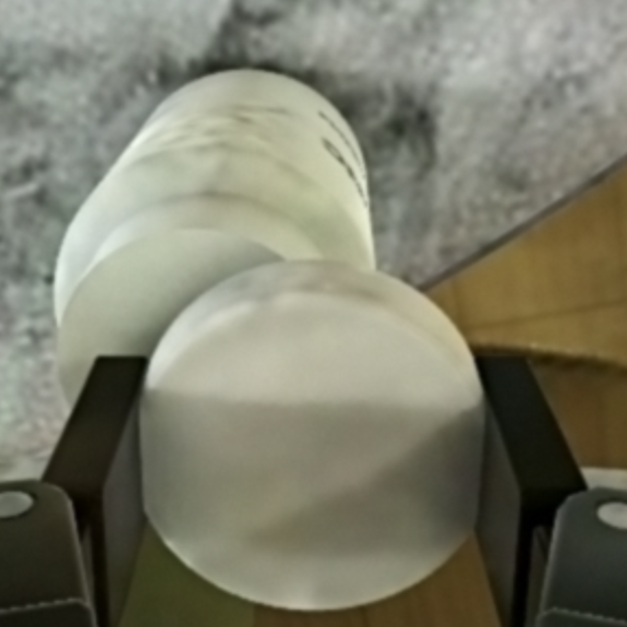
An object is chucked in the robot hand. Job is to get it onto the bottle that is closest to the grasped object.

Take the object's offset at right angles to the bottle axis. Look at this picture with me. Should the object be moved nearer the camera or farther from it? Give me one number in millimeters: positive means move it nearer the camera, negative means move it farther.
+3.0 mm
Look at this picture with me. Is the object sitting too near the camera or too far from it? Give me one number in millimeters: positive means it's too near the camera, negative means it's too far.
-3.0 mm
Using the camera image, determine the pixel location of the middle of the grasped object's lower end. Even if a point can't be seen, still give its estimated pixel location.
x=311, y=418
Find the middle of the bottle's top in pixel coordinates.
x=198, y=367
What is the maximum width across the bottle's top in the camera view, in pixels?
288 px
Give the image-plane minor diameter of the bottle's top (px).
257 px
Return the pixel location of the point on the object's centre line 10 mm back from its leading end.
x=310, y=454
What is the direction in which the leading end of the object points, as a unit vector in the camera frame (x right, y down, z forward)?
[0.06, -0.42, 0.91]
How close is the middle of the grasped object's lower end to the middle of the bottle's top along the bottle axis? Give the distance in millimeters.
4.6 mm
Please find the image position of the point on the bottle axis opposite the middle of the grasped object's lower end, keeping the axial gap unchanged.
x=195, y=381
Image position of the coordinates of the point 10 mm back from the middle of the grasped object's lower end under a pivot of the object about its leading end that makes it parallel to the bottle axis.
x=309, y=454
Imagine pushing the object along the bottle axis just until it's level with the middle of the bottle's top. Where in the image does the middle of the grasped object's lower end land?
x=312, y=403
